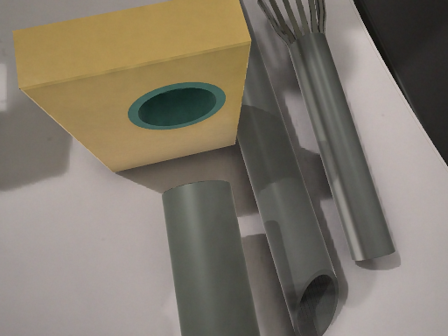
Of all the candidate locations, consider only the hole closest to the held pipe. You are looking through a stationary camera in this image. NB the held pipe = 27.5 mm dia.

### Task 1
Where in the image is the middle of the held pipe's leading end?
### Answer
[196, 190]

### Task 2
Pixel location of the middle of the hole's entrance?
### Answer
[178, 108]

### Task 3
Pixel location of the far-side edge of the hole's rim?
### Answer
[181, 124]

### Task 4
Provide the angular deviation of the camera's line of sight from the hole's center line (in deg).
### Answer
64.3

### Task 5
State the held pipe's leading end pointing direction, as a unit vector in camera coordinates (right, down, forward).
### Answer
[-0.18, -0.95, 0.26]

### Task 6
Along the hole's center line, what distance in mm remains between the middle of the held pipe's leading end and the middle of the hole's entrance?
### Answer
32.4 mm

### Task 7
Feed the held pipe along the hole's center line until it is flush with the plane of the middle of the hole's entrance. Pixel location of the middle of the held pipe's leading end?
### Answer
[179, 116]

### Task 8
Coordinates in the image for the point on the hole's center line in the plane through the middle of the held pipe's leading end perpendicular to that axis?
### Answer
[196, 185]

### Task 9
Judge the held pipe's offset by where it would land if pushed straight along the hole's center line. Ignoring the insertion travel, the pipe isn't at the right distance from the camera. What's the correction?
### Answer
Bring it closer to the camera.

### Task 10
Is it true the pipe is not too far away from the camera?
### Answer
No

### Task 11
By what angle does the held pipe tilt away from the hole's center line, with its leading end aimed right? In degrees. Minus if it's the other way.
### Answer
3.5
